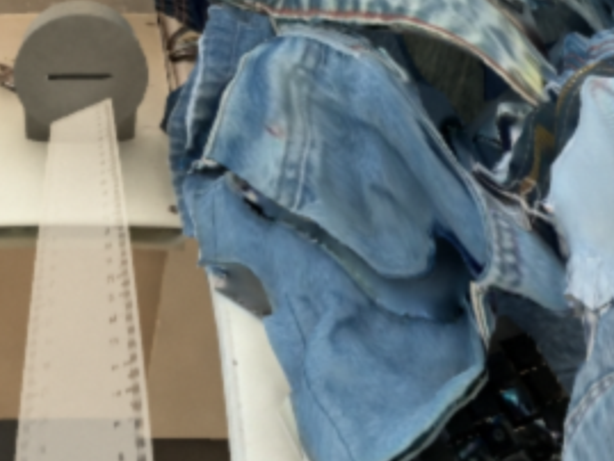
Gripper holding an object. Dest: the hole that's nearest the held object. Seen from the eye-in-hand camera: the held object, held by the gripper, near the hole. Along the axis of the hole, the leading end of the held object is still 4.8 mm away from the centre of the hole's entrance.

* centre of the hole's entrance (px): (80, 76)
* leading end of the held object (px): (81, 111)
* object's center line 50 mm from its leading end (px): (81, 144)
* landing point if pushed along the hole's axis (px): (81, 109)

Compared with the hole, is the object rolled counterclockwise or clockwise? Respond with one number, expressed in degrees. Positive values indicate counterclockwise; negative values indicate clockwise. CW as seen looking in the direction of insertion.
25.1

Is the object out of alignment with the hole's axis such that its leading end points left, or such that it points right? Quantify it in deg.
right, 0.5°

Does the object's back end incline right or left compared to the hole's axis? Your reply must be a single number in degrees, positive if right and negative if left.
-0.5

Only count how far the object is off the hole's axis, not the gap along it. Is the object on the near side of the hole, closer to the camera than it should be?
No

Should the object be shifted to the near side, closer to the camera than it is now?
Yes
